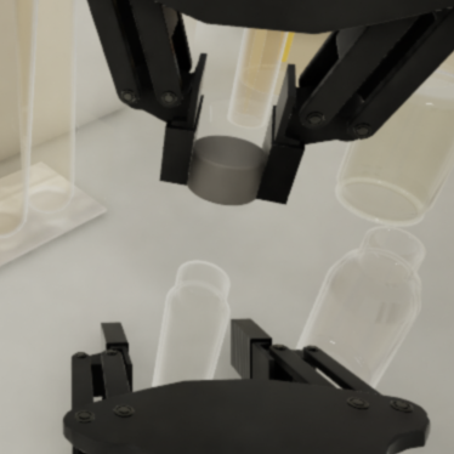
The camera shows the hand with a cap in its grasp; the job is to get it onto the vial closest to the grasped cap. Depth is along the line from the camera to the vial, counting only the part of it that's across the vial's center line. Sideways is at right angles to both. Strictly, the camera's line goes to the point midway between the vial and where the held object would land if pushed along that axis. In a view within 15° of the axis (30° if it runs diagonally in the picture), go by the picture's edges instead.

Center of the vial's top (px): (203, 275)
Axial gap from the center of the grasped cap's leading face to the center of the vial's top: 30 mm
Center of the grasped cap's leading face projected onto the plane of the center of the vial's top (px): (206, 262)
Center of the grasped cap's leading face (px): (221, 187)
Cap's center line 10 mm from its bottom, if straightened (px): (227, 158)
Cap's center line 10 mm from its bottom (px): (228, 156)
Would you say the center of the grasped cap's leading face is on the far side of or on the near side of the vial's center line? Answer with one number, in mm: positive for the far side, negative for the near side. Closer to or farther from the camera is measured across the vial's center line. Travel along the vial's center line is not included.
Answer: 6
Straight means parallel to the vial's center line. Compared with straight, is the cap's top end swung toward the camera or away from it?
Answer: The top end is swung away from the camera.
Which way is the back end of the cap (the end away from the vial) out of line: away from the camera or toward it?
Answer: Away from the camera
